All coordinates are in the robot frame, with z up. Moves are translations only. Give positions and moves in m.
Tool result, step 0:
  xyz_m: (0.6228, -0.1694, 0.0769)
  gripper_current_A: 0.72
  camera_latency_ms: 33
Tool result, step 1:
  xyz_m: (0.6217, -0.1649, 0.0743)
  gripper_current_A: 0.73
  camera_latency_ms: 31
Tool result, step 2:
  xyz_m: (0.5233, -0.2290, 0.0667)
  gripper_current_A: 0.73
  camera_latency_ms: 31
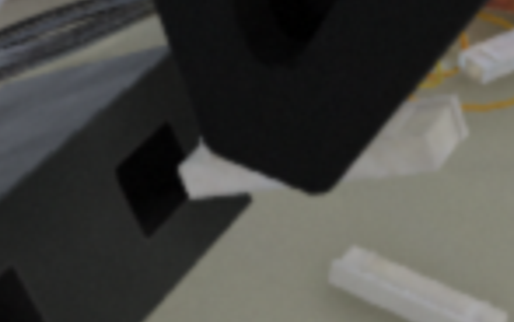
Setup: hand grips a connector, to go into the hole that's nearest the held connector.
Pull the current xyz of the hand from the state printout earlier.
(0.5233, -0.2290, 0.0667)
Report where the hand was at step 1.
(0.6217, -0.1649, 0.0743)
